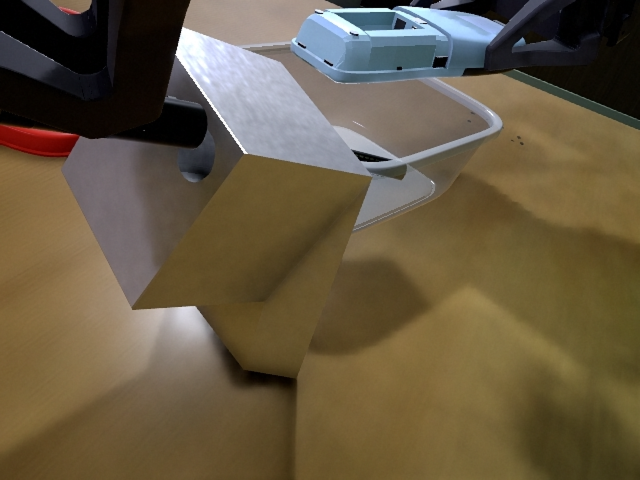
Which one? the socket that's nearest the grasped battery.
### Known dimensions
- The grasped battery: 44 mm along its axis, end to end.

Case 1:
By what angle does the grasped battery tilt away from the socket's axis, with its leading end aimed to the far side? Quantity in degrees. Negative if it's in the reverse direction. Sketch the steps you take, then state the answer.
If it were straight, the grasped battery would be seen about 49° from end-on
It's seen about 56° from end-on
Its back end leans 56 - 49 = 7° to the far side, so its leading end points to the near side
Final answer: -7

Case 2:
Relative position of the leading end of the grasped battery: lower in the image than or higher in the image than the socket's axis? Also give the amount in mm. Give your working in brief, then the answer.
Leading end at x=199, y=127, socket at x=195, y=154
Gap along the axis ≈ 4.3 mm
Pushed straight in, it lands at x=214, y=130
Its miss has a component of 26.7 px toward the top of the picture
Scale that way ≈ 4.37 px/mm
Offset = 26.7 / 4.37 = 6.1 mm
Final answer: higher, 6.1 mm

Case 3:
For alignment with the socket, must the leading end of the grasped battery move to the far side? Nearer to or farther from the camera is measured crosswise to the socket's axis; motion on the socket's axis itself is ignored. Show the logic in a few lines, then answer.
Leading end at x=199, y=127, socket at x=195, y=154
Gap along the axis ≈ 4.3 mm
Pushed straight in, it lands at x=214, y=130
Its miss has a component of 14.4 px to the near side
Scale that way ≈ 2.91 px/mm
Offset = 14.4 / 2.91 = 4.9 mm
Final answer: yes

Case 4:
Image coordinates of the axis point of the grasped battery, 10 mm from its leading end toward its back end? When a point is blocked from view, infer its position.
x=160, y=121

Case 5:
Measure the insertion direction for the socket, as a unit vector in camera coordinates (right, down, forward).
[0.62, 0.03, 0.79]

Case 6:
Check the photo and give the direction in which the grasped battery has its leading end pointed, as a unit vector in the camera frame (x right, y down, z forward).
[0.71, 0.01, 0.71]

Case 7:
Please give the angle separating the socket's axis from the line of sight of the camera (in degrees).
49°

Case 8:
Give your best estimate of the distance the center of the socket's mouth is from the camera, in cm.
15.9 cm

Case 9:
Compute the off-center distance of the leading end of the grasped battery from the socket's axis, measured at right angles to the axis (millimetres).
7.9 mm
